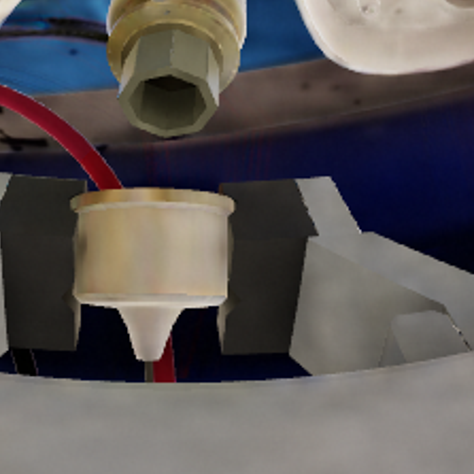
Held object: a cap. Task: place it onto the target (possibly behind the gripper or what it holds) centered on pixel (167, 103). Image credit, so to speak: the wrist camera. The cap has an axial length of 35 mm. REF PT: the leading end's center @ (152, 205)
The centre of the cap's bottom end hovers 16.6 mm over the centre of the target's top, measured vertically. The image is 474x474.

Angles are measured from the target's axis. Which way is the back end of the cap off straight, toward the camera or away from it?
Away from the camera, by 26°.

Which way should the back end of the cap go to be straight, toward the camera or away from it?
Toward the camera, by 26°.

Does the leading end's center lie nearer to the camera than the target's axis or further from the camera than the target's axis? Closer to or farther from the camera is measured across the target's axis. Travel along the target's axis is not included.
Further

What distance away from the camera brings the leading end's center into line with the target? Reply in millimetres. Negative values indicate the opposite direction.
-2

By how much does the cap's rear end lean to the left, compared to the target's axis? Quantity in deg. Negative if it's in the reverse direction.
-6

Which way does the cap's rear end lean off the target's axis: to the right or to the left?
Right

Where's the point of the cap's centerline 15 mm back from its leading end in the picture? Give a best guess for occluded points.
(149, 325)

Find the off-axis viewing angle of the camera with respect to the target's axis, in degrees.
44

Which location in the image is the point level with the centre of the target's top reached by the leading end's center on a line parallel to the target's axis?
(164, 113)
